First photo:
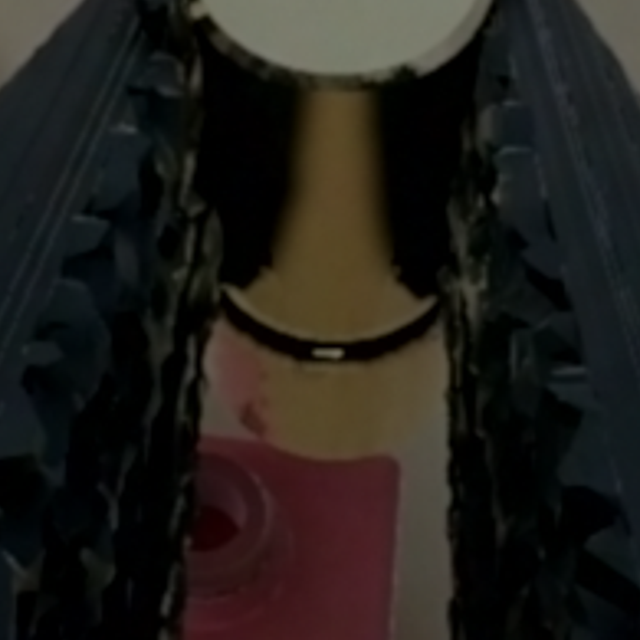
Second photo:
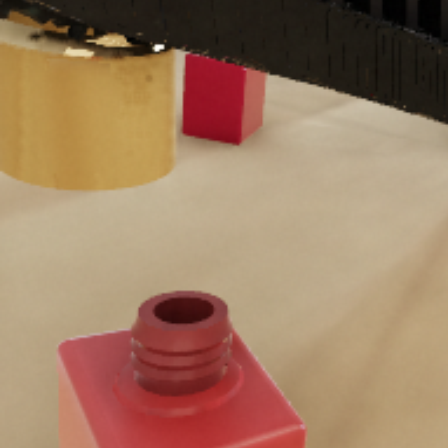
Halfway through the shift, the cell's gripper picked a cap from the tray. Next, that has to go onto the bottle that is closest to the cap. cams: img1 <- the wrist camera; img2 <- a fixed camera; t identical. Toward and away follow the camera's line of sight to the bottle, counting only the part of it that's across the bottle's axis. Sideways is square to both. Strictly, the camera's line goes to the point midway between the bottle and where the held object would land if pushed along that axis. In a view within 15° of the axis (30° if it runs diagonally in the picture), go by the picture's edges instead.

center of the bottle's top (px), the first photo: [199, 511]
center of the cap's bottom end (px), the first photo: [333, 347]
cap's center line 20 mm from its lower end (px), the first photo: [334, 203]
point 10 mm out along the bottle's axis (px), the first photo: [198, 472]
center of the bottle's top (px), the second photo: [184, 310]
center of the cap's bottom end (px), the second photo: [90, 157]
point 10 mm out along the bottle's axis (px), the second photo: [188, 240]
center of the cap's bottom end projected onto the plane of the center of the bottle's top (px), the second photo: [92, 289]
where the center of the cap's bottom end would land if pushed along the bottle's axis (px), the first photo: [319, 429]

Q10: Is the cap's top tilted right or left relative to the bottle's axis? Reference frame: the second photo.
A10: left

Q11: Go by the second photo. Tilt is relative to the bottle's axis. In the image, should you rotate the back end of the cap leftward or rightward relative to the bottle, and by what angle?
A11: Rightward, 2°

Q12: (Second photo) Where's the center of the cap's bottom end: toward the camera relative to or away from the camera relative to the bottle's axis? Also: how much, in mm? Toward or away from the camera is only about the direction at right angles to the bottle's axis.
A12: 6 mm away

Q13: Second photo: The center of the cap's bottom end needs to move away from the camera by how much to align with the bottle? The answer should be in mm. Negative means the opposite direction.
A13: -6

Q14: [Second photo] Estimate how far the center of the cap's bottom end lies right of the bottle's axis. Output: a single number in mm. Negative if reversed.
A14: -10

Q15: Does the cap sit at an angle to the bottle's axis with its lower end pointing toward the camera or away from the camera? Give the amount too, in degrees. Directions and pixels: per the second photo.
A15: 4 degrees away
